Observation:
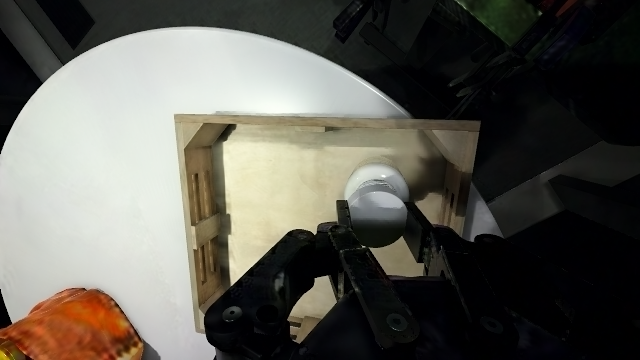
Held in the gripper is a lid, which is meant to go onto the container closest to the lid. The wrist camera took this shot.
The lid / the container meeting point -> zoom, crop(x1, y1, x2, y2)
crop(320, 140, 430, 250)
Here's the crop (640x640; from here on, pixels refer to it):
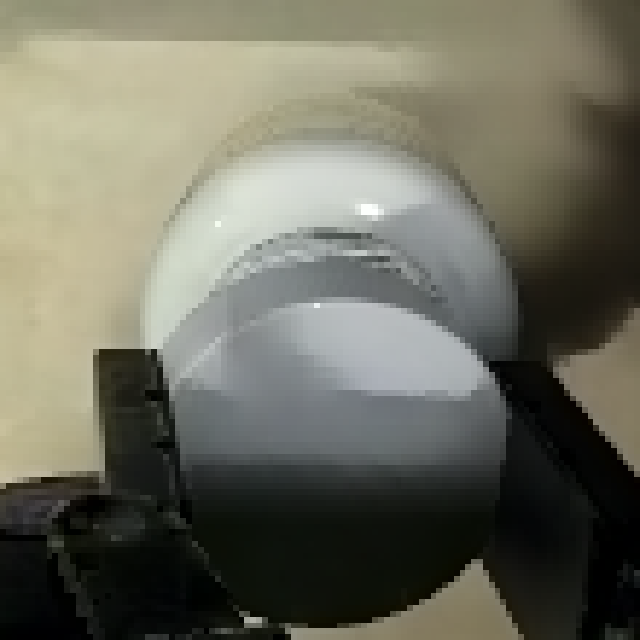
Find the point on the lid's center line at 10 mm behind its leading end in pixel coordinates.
(328, 466)
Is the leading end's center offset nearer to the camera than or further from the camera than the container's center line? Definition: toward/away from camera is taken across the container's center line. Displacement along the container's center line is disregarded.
nearer
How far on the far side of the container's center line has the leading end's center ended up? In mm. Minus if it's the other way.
-4
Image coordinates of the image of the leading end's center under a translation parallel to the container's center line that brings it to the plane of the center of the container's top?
(314, 347)
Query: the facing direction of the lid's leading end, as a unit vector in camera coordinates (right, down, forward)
[0.02, -0.32, 0.95]
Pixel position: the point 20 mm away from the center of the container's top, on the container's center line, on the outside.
(323, 430)
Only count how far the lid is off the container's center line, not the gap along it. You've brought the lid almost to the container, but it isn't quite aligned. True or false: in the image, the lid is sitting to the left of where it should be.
True
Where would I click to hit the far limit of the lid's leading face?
(305, 577)
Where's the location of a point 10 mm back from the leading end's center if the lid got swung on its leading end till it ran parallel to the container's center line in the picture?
(311, 456)
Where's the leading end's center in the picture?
(312, 424)
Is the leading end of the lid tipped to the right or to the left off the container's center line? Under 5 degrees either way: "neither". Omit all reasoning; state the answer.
left
